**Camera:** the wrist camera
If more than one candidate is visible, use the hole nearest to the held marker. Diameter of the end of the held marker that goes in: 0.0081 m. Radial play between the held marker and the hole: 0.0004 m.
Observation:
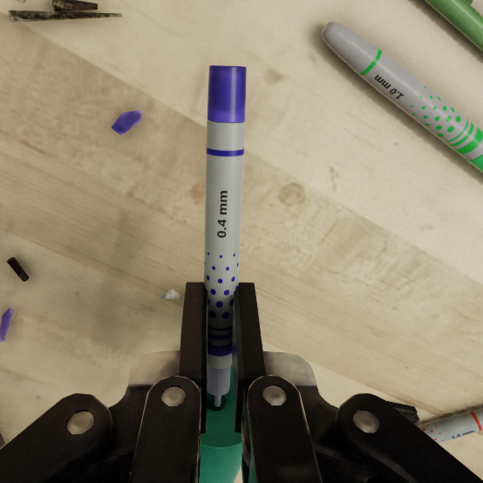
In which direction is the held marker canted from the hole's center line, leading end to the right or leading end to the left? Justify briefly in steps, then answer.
Leading end at (217, 405)
50 mm back along its center line: (221, 280)
If it were straight, that would be at (255, 295)
The difference has a component of 37.9 px to the left
At about 3.29 px/mm, that's 37.9 / 3.29 = 11.5 mm
Its tail end leans asin(11.5 / 50) = 13° that way, so its leading end points to the right
=> Right
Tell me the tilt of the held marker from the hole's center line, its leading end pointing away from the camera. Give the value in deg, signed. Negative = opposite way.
-4
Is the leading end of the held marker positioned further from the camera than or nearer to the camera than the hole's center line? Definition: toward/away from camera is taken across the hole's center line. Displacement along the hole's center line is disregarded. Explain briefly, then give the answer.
Leading end at (217, 405), hole at (214, 399)
Gap along the axis ≈ 0.9 mm
Pushed straight in, it lands at (216, 407)
Its miss has a component of 6.2 px nearer to the camera
Scale that way ≈ 2.38 px/mm
Offset = 6.2 / 2.38 = 2.6 mm
=> Nearer
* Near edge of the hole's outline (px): (210, 410)
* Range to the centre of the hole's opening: 16.1 cm
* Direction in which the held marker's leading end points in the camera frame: [-0.03, 0.94, 0.33]
